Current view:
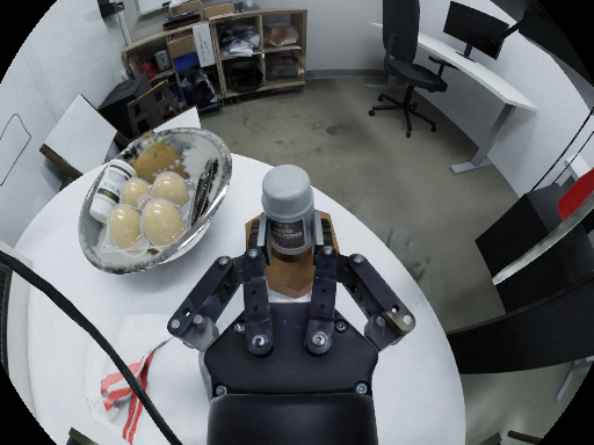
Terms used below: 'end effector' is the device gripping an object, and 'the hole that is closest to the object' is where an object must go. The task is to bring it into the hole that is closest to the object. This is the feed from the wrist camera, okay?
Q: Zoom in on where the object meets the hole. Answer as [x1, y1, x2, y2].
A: [210, 160, 340, 290]
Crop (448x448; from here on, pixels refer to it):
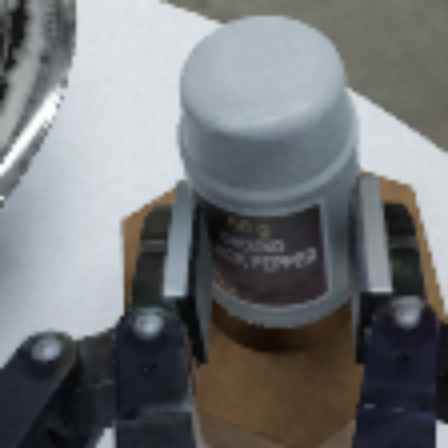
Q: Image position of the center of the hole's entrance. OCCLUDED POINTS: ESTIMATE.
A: (280, 277)
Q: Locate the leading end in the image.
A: (283, 250)
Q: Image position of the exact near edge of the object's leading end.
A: (283, 328)
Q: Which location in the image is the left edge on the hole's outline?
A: (198, 277)
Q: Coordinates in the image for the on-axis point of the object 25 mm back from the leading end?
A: (276, 197)
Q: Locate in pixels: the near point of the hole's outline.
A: (280, 354)
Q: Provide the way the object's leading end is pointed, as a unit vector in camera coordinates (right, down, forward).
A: [0.04, 0.54, 0.84]
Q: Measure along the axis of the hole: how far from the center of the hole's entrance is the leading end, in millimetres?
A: 14.7 mm
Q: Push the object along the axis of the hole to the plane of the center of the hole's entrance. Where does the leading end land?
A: (283, 276)
